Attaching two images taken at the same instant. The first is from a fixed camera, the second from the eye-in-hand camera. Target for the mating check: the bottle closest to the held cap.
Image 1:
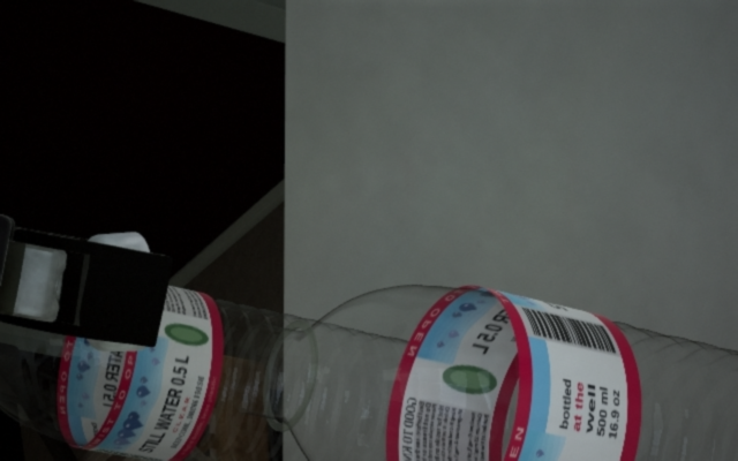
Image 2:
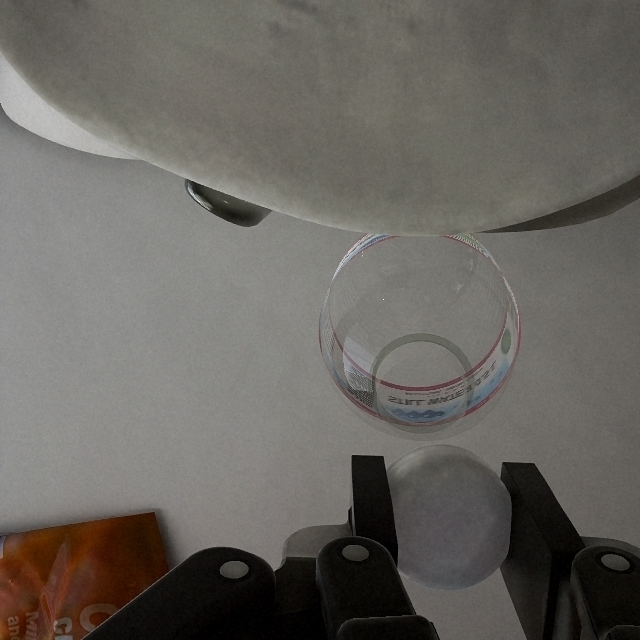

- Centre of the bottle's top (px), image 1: (251, 367)
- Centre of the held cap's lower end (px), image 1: (139, 291)
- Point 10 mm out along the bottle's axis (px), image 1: (214, 360)
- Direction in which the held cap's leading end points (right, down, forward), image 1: [0.93, -0.04, 0.38]
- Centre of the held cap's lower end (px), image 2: (439, 509)
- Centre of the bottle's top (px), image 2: (421, 399)
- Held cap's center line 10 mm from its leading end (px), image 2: (446, 522)
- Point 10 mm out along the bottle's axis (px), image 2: (422, 415)
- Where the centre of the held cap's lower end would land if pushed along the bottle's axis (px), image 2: (434, 446)
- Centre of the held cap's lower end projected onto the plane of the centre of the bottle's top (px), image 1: (256, 316)

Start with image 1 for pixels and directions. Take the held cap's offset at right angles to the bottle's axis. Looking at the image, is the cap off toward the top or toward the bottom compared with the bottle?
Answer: It's off toward the top of the image.

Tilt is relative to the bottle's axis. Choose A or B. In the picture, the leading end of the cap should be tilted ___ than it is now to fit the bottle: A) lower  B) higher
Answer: A

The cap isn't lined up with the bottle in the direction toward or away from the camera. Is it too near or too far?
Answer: Too far

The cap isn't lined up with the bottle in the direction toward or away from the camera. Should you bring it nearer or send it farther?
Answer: Nearer

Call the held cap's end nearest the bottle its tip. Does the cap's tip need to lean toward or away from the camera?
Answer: It needs to lean away from the camera.

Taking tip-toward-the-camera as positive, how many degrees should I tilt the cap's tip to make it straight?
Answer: -5.1 degrees

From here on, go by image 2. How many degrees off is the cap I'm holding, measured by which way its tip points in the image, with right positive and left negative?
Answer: -6.4°

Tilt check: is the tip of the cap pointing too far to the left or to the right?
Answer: left

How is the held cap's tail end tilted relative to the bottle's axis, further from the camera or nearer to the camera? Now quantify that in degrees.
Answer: 13.9 deg nearer

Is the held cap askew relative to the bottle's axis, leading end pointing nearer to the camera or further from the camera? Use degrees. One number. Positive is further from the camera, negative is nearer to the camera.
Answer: +13.9
